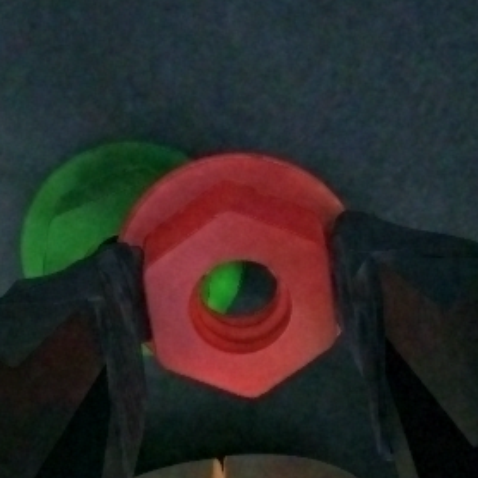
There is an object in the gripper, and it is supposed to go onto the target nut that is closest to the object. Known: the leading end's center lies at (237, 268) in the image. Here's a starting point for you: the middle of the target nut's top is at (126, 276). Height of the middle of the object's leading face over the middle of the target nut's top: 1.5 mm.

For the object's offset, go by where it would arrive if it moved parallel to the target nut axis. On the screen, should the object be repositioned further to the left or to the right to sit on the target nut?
It should be repositioned further to the left.

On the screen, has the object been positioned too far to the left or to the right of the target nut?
It has been positioned too far to the right.

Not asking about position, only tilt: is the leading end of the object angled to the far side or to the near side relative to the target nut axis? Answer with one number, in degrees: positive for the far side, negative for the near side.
-4

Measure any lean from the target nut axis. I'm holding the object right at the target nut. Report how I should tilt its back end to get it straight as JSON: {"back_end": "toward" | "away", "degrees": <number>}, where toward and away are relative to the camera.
{"back_end": "toward", "degrees": 4}

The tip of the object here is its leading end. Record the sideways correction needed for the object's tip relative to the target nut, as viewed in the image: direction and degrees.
Right, 2°

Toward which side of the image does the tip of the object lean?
Left

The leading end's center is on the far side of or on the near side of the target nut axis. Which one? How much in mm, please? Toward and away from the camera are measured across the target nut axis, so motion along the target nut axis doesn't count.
3.6 mm to the near side

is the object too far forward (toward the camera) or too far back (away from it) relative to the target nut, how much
too far forward, 3.6 mm

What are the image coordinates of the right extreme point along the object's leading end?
(359, 281)

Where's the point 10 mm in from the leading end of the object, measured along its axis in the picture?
(239, 297)

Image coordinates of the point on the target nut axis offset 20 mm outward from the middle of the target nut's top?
(112, 329)

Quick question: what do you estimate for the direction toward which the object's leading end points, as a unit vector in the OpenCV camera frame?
[-0.01, -0.32, 0.95]

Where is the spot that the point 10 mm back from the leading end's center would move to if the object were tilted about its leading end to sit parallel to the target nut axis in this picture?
(238, 293)

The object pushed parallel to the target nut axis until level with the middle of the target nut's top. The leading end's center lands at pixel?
(237, 264)
